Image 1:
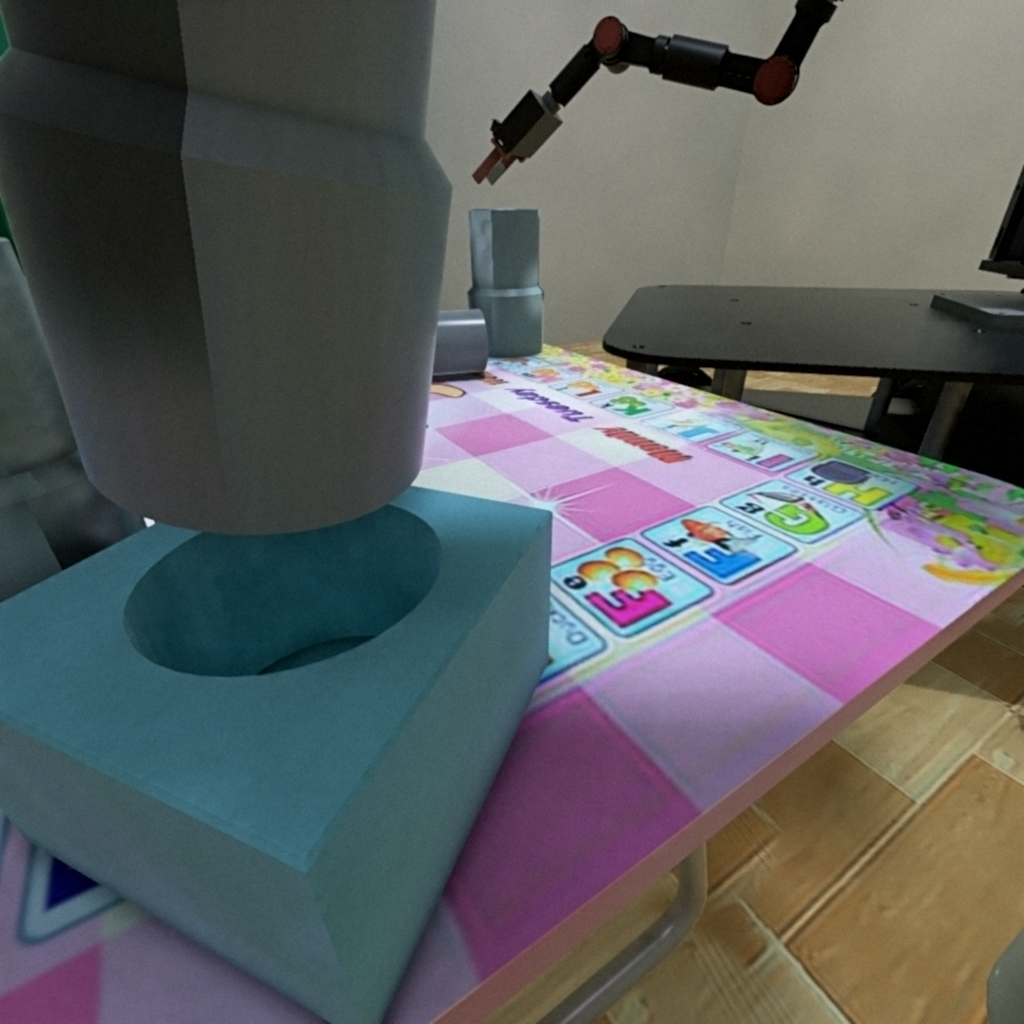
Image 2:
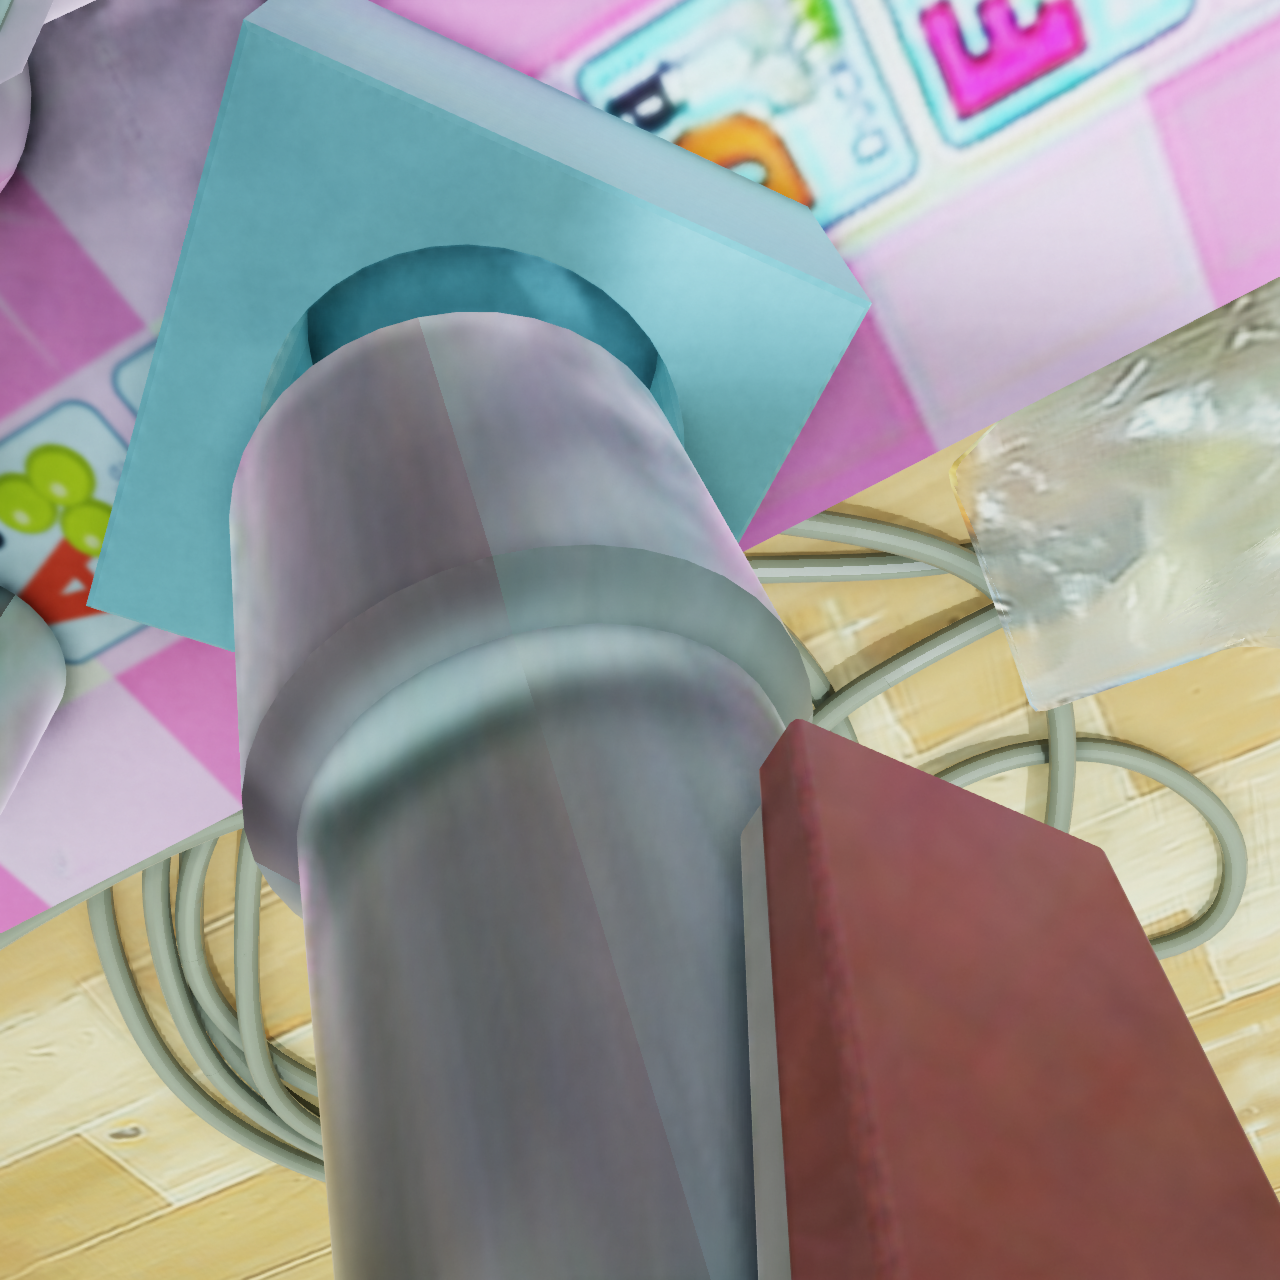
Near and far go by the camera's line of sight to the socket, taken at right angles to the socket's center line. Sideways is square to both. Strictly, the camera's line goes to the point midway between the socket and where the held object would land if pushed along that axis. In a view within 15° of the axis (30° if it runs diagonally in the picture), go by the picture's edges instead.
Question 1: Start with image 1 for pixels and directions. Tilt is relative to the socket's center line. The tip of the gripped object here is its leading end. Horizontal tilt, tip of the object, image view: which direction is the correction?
Right
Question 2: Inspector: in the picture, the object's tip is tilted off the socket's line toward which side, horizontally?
Left
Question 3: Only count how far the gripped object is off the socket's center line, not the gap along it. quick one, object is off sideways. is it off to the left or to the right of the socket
to the right
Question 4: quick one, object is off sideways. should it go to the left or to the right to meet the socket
to the left
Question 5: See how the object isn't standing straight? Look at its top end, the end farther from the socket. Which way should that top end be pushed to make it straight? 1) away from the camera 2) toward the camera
1
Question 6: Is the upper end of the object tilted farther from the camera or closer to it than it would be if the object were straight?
closer
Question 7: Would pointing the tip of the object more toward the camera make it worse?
No
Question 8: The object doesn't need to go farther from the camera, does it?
No, it doesn't.
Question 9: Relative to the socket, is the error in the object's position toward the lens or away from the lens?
Away from the lens
